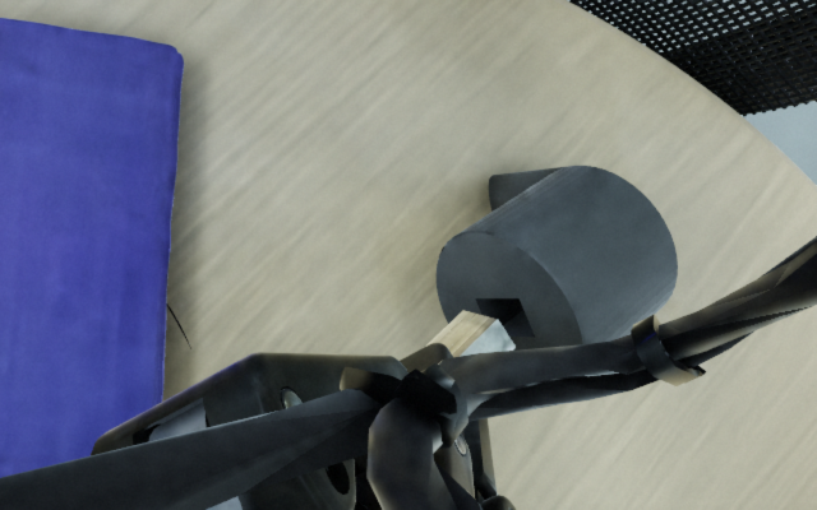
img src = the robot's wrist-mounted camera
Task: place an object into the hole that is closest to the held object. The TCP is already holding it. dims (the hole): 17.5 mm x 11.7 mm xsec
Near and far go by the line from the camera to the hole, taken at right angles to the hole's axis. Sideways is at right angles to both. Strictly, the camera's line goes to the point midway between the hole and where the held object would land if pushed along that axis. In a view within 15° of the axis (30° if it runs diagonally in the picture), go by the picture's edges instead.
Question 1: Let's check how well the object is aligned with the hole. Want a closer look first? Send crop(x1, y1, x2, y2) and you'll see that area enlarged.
crop(430, 210, 590, 370)
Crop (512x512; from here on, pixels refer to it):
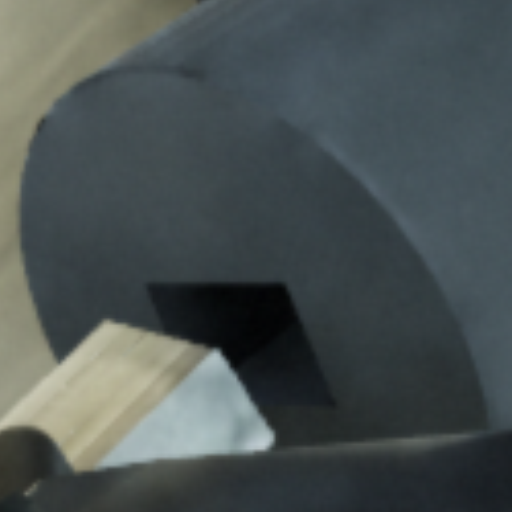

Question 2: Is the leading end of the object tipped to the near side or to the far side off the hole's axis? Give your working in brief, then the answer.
Leading end at x=191, y=375
10 mm back along its center line: x=109, y=456
If it were straight, that would be at x=110, y=438
The difference has a component of 15.8 px to the far side
At about 6.85 px/mm, that's 15.8 / 6.85 = 2.3 mm
Its tail end leans asin(2.3 / 10) = 13° that way, so its leading end points to the near side
=> Near side

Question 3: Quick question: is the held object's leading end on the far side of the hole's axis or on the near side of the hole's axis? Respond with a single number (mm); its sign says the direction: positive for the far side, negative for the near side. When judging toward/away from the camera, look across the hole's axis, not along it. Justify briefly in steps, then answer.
Leading end at x=191, y=375, hole at x=238, y=344
Gap along the axis ≈ 8.3 mm
Pushed straight in, it lands at x=255, y=326
Its miss has a component of 24.3 px to the near side
Scale that way ≈ 7.17 px/mm
Offset = 24.3 / 7.17 = 3.4 mm
=> -3.4

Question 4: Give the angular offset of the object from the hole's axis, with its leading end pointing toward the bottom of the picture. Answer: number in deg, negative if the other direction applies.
-7
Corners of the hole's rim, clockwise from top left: x=144, y=283, x=288, y=283, x=337, y=407, x=192, y=400
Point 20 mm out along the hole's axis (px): x=80, y=465
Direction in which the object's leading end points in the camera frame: [0.70, -0.62, 0.36]
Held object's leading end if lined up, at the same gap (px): x=174, y=393
